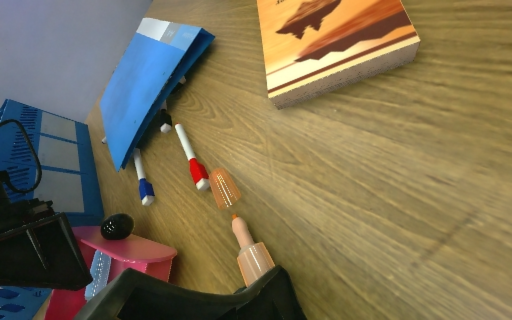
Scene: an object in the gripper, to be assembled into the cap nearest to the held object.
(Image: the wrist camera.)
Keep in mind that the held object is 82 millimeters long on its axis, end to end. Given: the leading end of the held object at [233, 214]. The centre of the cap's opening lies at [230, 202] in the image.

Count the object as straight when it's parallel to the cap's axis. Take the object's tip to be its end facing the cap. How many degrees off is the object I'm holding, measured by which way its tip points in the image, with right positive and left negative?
2°
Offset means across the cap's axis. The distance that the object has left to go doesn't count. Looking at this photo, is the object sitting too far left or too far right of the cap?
It's sitting too far left.
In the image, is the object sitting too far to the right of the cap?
No
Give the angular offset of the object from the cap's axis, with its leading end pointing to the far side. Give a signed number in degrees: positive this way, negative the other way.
2
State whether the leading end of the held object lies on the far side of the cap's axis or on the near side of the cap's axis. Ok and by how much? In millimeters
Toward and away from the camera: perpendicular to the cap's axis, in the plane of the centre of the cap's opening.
Unclear from this view: somewhere between 1 mm to the far side and 11 mm to the far side. I'd look again from closer, or from another side.
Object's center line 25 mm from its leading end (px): [245, 240]
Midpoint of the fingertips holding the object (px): [257, 272]
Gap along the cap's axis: 11 mm
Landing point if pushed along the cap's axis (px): [228, 203]
